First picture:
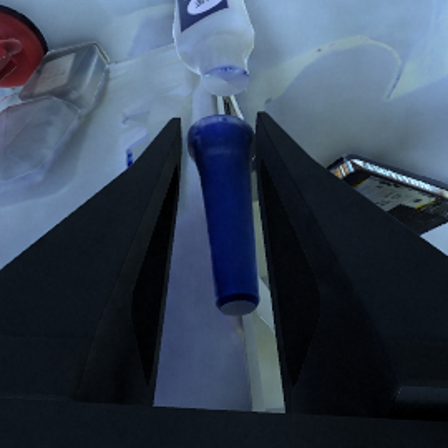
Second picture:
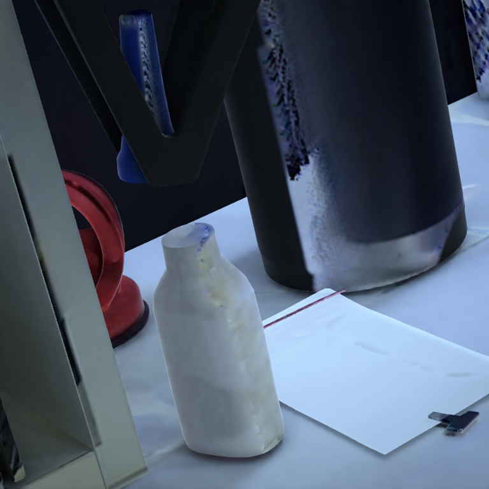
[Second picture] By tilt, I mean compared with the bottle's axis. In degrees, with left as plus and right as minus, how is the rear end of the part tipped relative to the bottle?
-6°
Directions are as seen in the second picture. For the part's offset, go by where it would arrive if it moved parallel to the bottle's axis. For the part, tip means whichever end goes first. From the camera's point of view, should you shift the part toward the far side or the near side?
The near side
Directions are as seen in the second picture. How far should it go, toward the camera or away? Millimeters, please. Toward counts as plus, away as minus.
+3.3 mm
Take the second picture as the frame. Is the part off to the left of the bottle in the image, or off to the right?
It's off to the left.
